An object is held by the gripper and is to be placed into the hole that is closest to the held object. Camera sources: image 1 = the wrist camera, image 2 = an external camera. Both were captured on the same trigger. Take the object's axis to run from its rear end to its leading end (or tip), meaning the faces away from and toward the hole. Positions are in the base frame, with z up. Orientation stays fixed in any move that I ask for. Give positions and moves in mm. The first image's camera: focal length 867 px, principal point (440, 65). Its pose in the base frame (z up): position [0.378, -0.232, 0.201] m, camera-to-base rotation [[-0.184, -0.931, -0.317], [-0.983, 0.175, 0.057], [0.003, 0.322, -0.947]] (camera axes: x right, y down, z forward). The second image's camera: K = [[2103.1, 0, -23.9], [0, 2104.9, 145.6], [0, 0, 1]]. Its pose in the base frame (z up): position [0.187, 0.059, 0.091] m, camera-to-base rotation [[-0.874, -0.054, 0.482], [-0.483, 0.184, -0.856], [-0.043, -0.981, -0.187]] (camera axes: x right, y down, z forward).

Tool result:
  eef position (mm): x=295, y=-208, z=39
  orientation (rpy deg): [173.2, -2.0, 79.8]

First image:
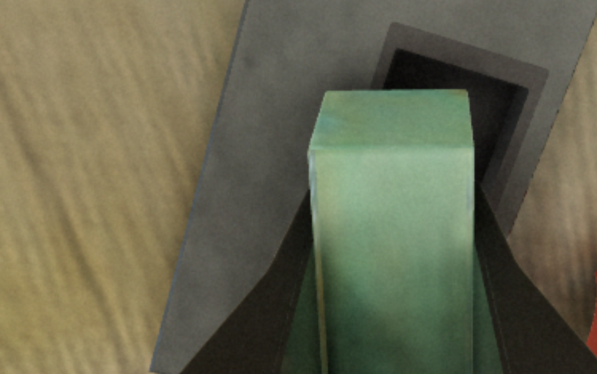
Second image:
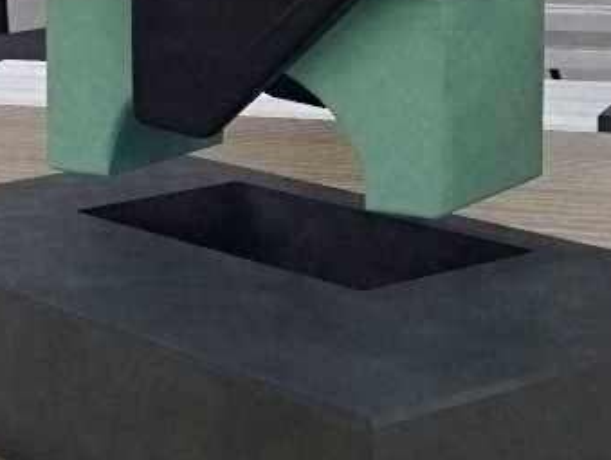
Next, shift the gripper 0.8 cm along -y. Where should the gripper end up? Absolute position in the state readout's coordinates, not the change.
x=295, y=-216, z=39
